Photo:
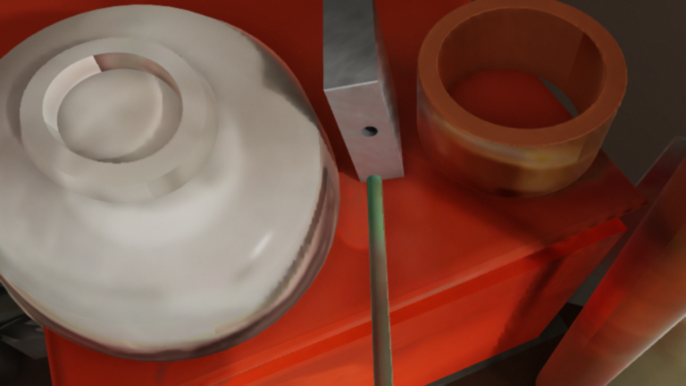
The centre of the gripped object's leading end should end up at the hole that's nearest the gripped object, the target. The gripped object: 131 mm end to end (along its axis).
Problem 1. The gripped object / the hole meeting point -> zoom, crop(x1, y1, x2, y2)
crop(290, 100, 440, 250)
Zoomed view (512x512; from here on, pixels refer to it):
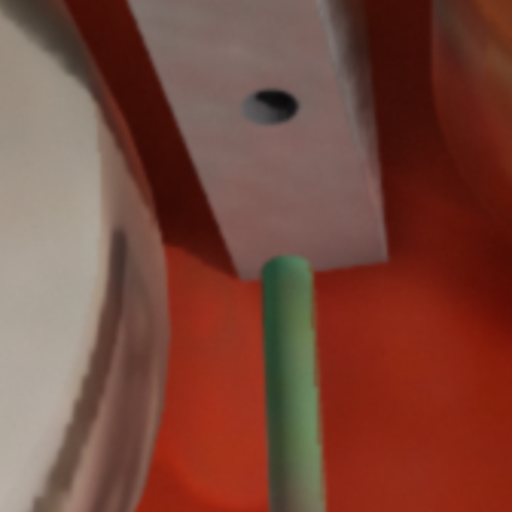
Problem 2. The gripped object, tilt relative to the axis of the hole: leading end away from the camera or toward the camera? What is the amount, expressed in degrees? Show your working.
If it were straight, the gripped object would be seen about 58° from end-on
It's seen about 54° from end-on
Its tail end leans 58 - 54 = 4° toward the camera, so its leading end points away from the camera
Final answer: away, 4°
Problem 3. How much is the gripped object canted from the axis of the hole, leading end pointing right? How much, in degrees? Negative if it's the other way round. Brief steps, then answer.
Leading end at [286, 269]
30 mm back along its center line: [296, 473]
If it were straight, that would be at [298, 482]
The difference has a component of 2.2 px left
At about 8.4 px/mm, that's 2.2 / 8.4 = 0.3 mm
Its tail end leans asin(0.3 / 30) = 1° that way, so its leading end points right
Final answer: 1
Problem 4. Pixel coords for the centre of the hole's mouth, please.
[269, 107]
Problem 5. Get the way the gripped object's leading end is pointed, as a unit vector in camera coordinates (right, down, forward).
[-0.01, -0.82, 0.57]
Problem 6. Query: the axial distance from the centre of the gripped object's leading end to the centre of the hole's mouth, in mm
25.4 mm
